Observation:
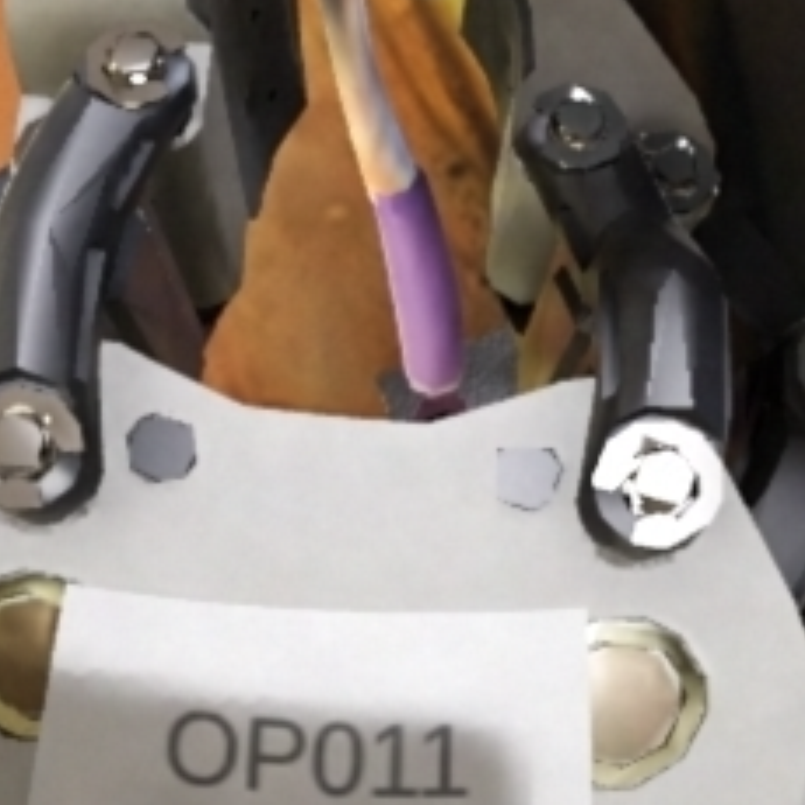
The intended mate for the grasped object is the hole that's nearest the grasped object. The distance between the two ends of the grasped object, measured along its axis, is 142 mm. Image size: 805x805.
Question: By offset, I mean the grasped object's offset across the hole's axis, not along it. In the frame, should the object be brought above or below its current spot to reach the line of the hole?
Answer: Below

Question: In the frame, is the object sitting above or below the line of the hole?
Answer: Above

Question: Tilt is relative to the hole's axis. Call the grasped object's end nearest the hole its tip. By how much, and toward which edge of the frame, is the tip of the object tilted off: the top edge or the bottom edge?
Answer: 15.3° toward the bottom edge

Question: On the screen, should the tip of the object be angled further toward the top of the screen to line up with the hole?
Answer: Yes

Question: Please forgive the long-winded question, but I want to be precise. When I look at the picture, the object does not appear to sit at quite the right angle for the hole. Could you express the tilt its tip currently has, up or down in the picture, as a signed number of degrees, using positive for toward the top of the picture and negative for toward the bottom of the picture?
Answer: -15.3°
